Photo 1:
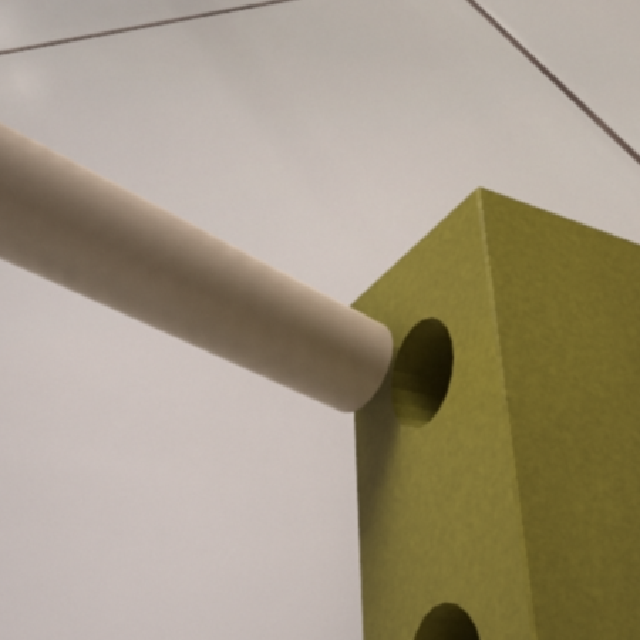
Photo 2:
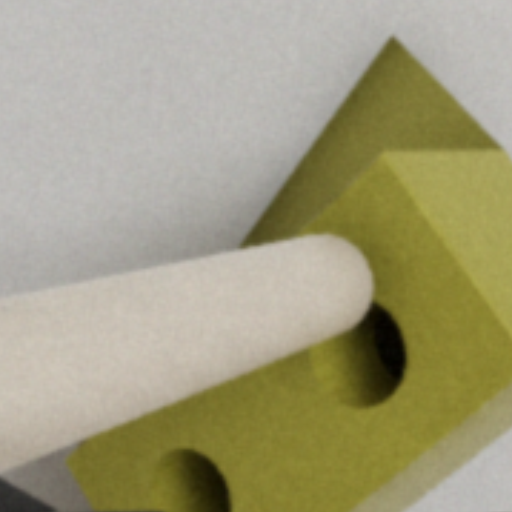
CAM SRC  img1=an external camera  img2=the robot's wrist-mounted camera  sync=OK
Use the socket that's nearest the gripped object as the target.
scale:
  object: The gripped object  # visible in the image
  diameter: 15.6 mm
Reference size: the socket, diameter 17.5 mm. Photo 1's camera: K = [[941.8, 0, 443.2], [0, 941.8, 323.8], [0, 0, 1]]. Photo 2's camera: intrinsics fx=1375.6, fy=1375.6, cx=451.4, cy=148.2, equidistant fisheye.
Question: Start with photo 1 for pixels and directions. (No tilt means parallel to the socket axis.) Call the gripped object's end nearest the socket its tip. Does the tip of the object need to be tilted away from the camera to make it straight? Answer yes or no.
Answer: no

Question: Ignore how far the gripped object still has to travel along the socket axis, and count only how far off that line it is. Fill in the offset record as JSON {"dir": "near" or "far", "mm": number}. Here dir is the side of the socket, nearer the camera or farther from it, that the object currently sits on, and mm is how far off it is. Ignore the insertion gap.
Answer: {"dir": "far", "mm": 11.2}

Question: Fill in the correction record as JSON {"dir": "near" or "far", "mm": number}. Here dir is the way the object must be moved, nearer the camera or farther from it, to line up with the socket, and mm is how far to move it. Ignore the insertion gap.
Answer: {"dir": "near", "mm": 11.2}

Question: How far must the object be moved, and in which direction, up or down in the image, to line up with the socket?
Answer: 1.2 mm up

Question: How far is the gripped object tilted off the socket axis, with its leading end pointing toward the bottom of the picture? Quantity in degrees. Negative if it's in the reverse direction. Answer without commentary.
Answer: 12

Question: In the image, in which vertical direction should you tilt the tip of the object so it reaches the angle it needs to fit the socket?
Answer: Up

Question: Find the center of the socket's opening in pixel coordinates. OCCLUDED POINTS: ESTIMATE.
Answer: [420, 372]

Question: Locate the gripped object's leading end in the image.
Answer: [361, 367]

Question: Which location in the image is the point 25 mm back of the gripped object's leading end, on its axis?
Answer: [229, 303]

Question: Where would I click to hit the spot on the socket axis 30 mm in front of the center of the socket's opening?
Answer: [239, 332]

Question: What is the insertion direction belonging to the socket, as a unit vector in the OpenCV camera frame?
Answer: [0.82, 0.21, 0.53]

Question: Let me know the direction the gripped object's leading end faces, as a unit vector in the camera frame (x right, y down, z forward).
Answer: [0.73, 0.41, 0.54]

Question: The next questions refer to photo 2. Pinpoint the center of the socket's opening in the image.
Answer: [356, 352]

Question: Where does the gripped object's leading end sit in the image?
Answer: [324, 284]

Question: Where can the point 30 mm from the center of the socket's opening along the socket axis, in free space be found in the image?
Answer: [243, 380]

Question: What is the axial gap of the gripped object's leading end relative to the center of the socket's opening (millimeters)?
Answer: 4.5

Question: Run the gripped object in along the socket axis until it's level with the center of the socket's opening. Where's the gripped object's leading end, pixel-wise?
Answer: [340, 282]

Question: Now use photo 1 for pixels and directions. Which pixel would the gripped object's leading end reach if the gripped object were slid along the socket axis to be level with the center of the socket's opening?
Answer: [384, 373]

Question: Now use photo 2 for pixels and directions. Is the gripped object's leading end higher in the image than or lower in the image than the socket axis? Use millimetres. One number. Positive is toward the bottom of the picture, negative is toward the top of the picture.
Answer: -11.3

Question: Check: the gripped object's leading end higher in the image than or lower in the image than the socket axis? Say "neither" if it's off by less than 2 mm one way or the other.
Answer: Higher
